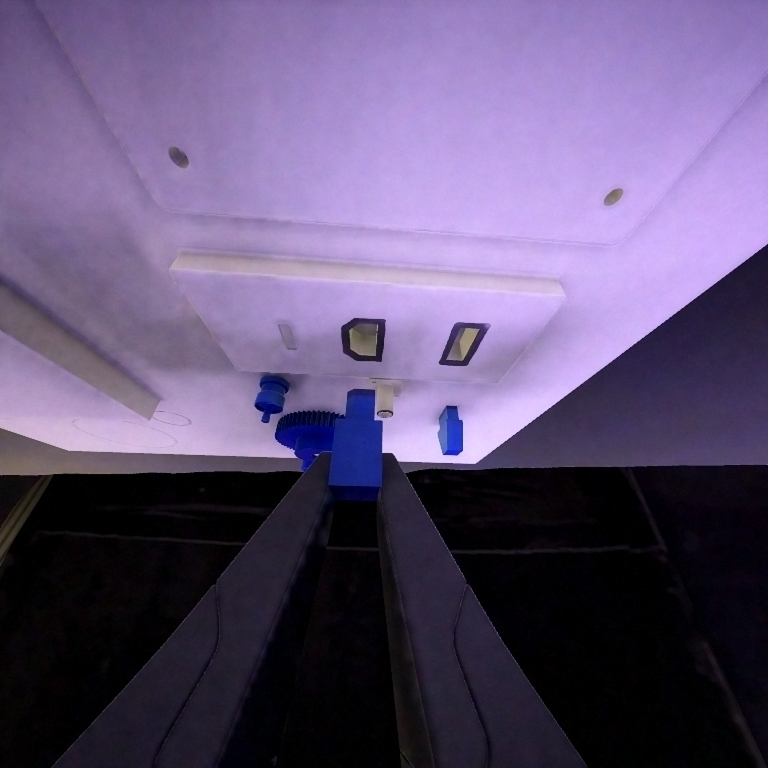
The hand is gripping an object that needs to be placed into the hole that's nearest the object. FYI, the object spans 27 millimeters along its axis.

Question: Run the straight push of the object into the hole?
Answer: Not yet. Shift the object 2.0 mm away from the camera. Then slide it straight in.
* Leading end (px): (360,402)
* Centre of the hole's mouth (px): (363,341)
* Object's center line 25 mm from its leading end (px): (355,487)
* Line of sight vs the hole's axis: 49.1°
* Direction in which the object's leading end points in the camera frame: [0.01, -0.85, 0.53]
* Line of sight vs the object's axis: 62.0°
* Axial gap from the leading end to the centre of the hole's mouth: 26.4 mm
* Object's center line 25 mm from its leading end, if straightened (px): (355,487)
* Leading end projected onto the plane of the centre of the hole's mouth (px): (365,338)
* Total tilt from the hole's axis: 0.2°
